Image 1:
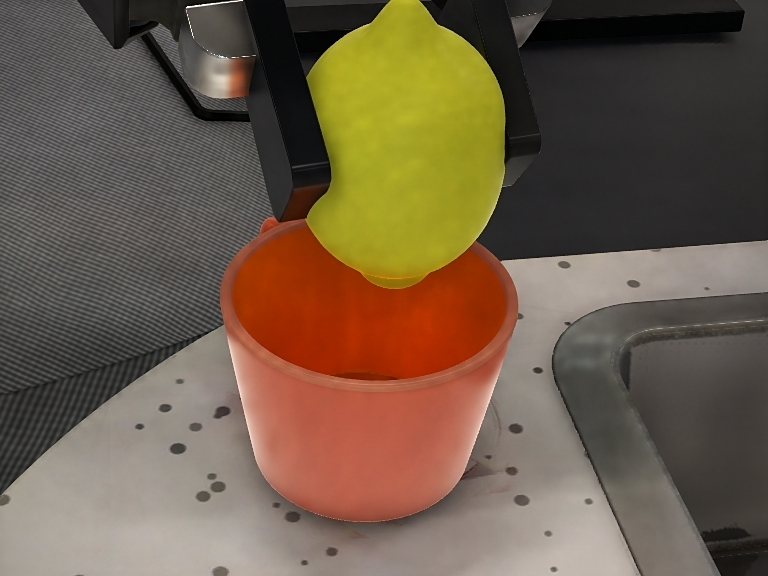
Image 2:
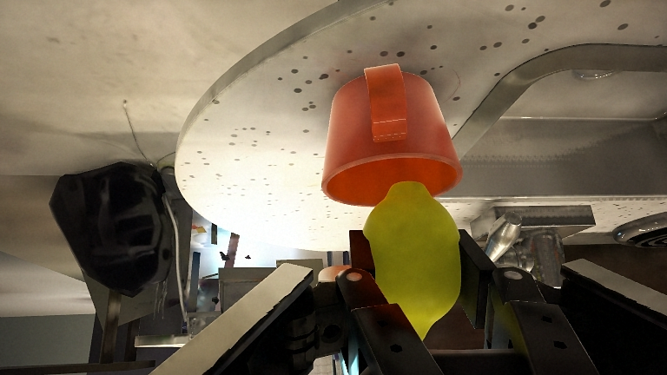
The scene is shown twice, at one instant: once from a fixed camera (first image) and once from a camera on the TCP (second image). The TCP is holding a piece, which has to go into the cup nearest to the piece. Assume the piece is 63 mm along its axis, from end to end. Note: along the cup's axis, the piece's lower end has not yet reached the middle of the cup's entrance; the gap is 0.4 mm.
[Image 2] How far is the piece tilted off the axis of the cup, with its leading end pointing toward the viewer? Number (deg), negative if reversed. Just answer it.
5
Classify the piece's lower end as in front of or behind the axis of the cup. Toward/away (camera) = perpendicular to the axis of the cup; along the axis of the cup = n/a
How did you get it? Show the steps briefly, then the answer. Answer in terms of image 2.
Image 2: leading end at (407, 182), cup at (391, 185)
Image 1: leading end at (394, 273), cup at (369, 290)
Let g be the gap along the axis, d the offset away from image 2's camera, and s the offset to the right in image 2
s ≈ 6.8 mm
In image 2 it looks -0.6 mm out along the axis: 0.94 g + 0.35 d - 0.01 s = -0.6
In image 1 it looks 3.6 mm out along the axis: 0.81 g - 0.51 d + 0.29 s = 3.6
Solving: g = 0.4 mm, d = -2.6 mm
So: in front
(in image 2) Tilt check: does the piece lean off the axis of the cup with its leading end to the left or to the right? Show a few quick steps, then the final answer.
Leading end at (407, 182)
50 mm back along its center line: (412, 310)
If it were straight, that would be at (423, 309)
The difference has a component of 10.1 px to the left
At about 2.74 px/mm, that's 10.1 / 2.74 = 3.7 mm
Its back end leans asin(3.7 / 50) = 4° that way, so its leading end points to the right
So: right
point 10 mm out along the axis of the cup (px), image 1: (372, 248)
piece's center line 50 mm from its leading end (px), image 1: (404, 60)
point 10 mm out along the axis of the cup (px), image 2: (393, 208)
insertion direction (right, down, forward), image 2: [-0.05, -0.93, 0.36]
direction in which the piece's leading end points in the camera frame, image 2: [0.01, -0.97, 0.26]
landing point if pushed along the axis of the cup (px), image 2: (407, 181)
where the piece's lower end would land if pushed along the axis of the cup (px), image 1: (394, 274)
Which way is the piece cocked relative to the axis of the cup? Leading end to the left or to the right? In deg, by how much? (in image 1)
right, 1 degree
